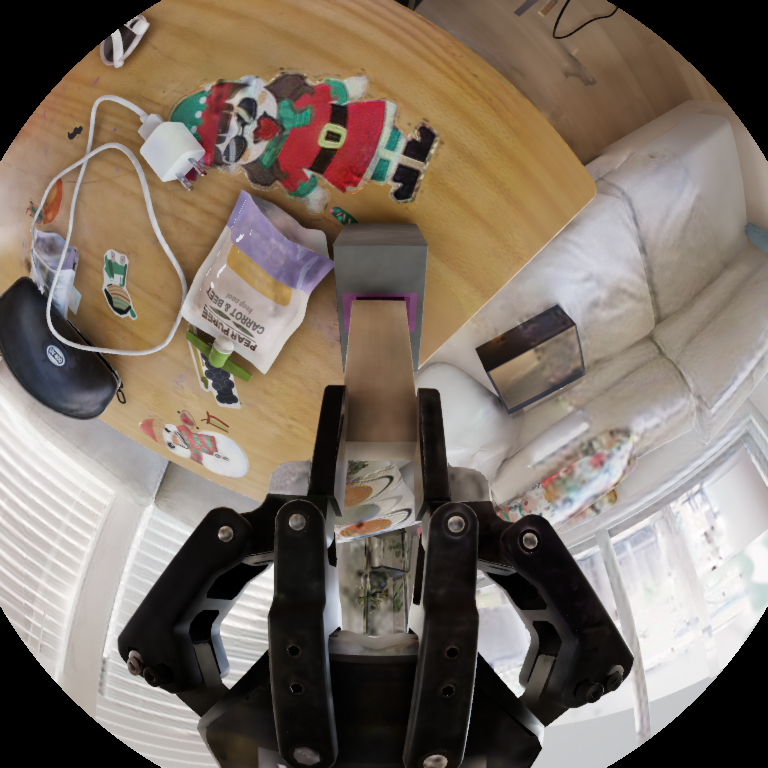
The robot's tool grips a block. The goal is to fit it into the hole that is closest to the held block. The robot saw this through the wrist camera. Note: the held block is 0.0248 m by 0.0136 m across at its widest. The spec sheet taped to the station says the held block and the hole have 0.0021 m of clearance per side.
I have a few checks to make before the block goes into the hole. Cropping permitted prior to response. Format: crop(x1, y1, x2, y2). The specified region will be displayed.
crop(260, 250, 500, 490)
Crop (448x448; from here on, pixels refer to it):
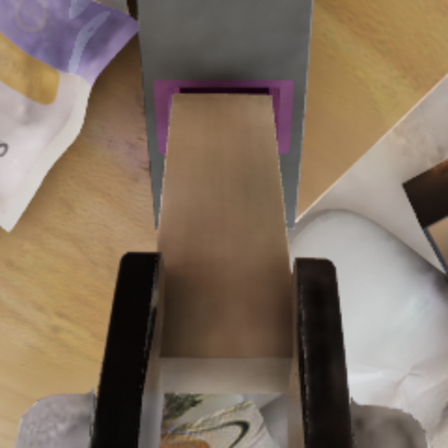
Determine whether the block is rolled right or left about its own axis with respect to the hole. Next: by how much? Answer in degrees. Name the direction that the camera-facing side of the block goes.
right, 2°
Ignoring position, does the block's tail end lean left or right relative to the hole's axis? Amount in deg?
right, 1°
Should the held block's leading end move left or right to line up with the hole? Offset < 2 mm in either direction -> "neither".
neither
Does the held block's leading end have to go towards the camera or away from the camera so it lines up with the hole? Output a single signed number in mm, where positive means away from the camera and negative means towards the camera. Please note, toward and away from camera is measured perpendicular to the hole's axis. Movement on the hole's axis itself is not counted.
2.1
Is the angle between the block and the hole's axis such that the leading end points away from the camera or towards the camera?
towards
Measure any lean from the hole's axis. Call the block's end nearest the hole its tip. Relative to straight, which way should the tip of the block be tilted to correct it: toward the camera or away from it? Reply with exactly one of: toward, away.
away
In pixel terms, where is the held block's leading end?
(221, 115)
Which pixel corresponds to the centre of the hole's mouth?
(223, 117)
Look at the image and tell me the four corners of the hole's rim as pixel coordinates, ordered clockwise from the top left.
(166, 87), (280, 87), (277, 147), (170, 147)
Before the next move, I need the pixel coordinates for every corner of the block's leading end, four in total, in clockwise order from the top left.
(172, 92), (271, 94), (267, 136), (174, 135)
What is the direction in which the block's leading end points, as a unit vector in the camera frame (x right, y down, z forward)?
[-0.01, -0.76, 0.65]
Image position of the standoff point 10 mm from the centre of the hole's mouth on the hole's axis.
(223, 136)
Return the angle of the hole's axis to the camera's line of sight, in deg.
27°
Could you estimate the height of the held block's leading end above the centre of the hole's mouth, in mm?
2.5 mm
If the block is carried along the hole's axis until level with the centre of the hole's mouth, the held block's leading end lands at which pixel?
(221, 110)
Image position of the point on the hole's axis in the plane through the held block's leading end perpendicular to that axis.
(223, 122)
